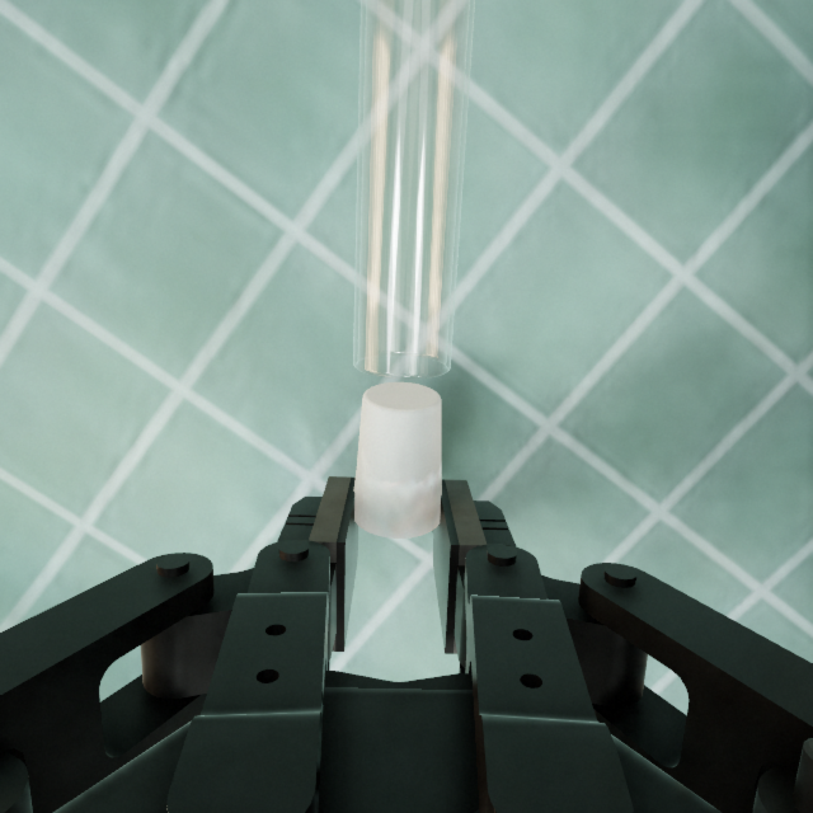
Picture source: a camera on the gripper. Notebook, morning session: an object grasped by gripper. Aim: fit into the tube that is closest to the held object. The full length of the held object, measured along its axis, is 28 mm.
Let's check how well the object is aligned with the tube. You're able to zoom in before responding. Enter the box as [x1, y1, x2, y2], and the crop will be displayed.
[260, 330, 510, 580]
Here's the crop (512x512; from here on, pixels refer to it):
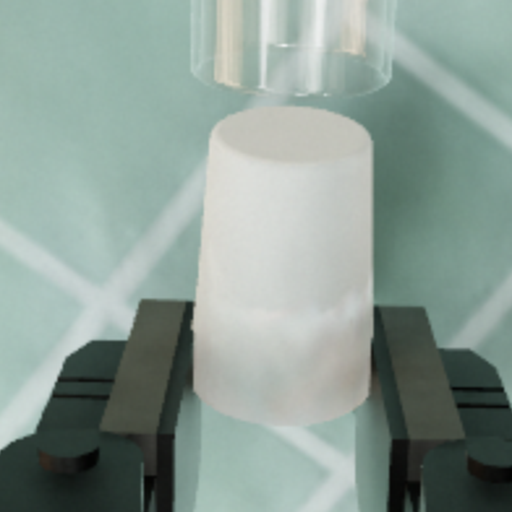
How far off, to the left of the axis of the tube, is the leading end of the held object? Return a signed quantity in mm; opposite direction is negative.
-0.4
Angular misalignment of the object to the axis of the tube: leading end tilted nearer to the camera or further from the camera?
nearer
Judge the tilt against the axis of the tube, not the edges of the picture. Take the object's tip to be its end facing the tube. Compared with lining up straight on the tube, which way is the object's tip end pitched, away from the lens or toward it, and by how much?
Toward the lens, 5°
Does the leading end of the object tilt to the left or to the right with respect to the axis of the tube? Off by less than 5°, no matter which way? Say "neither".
neither
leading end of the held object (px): (291, 132)
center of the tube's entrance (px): (290, 73)
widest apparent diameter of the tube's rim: 183 px
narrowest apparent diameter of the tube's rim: 46 px
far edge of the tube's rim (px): (291, 51)
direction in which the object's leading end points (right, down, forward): [0.04, -0.92, -0.39]
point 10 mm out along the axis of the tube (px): (286, 168)
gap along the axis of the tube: 5.2 mm
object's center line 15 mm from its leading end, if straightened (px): (285, 273)
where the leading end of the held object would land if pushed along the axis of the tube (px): (293, 81)
